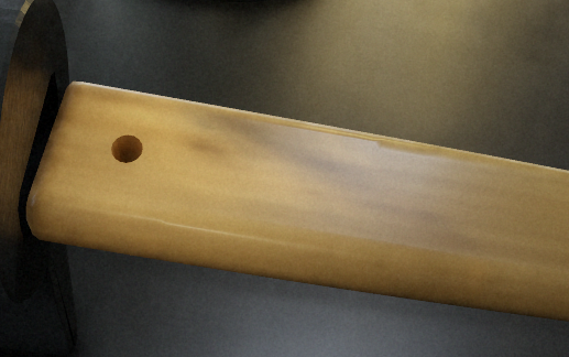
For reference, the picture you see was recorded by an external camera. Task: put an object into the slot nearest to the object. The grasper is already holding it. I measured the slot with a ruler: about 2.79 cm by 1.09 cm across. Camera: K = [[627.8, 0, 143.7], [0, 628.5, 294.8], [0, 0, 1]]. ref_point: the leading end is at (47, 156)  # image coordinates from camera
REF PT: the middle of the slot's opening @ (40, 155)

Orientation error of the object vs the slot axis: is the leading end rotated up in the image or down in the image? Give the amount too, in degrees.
2° up
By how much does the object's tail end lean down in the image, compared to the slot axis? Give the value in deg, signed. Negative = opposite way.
2
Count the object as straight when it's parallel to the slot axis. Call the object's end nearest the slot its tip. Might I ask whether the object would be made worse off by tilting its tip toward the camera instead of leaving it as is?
No
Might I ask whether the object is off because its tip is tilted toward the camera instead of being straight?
No
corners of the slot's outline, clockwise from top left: (53, 64), (60, 113), (26, 250), (15, 209)
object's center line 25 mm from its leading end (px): (206, 180)
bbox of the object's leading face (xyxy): [21, 83, 70, 235]
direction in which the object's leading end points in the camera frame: [-0.98, -0.17, 0.11]
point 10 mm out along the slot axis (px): (104, 163)
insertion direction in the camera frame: [-0.99, -0.12, 0.04]
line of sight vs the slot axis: 77°
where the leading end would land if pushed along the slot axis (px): (40, 156)
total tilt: 5°
